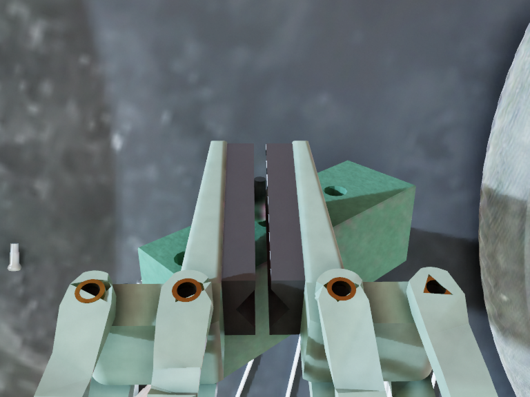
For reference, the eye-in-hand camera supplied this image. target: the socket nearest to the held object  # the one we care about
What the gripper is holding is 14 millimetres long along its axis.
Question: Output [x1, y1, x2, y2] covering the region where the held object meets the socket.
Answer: [210, 160, 310, 260]
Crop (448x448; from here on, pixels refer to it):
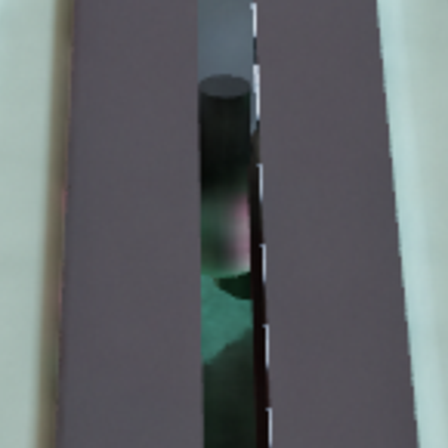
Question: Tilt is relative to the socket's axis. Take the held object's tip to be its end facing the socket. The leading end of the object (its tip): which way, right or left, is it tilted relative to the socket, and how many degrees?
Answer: Left, 2°
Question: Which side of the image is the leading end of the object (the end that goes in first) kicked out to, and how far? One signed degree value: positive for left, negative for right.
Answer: 2°
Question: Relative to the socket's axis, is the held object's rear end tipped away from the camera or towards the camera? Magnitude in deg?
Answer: 0°
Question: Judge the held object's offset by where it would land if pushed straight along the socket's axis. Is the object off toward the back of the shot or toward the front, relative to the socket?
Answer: Toward the front
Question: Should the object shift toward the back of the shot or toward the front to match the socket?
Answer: Toward the back
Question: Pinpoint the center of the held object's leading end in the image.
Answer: (220, 261)
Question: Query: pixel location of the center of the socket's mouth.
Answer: (268, 273)
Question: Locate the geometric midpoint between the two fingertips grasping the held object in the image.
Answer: (223, 74)
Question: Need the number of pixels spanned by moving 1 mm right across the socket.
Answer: 13.9
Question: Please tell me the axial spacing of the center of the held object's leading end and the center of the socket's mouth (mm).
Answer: 4
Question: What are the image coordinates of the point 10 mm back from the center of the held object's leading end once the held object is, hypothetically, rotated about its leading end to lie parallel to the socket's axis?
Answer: (218, 132)
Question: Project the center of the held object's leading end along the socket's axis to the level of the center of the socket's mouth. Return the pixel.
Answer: (220, 309)
